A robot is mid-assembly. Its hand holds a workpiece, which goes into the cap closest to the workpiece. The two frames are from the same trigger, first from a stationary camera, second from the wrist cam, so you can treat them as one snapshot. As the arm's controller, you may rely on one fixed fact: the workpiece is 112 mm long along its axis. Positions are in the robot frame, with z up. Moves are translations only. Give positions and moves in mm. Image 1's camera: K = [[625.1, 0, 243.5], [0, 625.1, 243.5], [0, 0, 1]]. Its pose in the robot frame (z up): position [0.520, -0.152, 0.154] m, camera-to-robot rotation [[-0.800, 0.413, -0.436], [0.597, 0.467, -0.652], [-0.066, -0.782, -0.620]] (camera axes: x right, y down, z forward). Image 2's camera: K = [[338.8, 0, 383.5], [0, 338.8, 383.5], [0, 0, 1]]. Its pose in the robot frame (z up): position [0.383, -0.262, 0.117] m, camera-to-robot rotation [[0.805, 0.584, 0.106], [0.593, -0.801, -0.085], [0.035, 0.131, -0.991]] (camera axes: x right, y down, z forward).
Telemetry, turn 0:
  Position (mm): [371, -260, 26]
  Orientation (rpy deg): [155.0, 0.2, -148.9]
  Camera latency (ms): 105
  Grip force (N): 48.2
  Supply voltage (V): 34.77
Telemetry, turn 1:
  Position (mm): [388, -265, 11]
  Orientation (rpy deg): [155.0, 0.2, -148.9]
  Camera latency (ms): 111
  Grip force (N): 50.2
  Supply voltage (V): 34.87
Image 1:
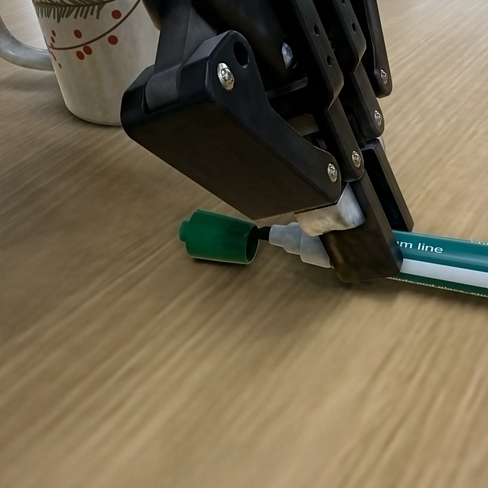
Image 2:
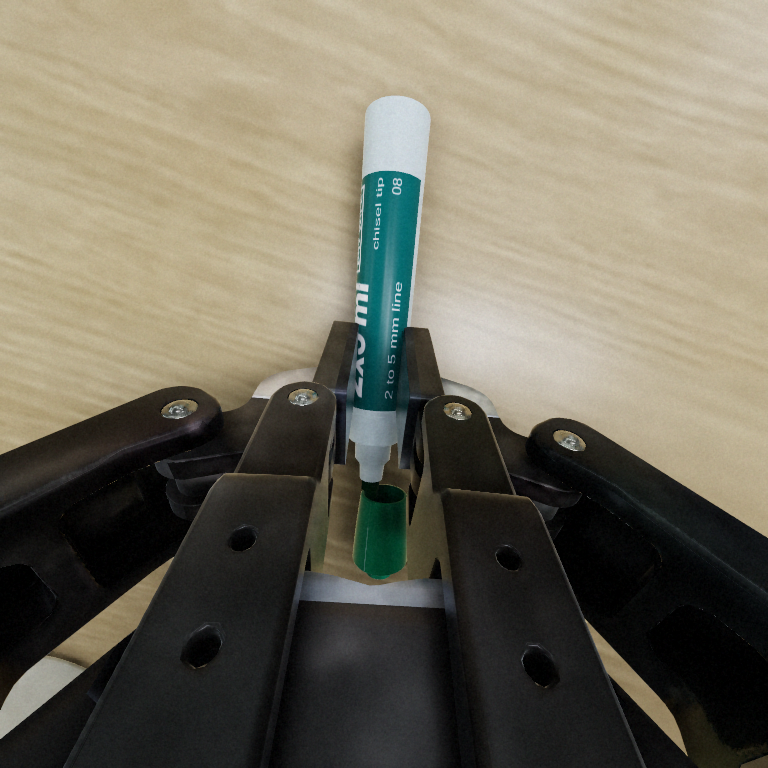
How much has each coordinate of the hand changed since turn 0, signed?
[17, -5, -15]

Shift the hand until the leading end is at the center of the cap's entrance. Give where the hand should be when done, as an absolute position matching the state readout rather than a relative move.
[391, -263, 9]

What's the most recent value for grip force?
50.2 N
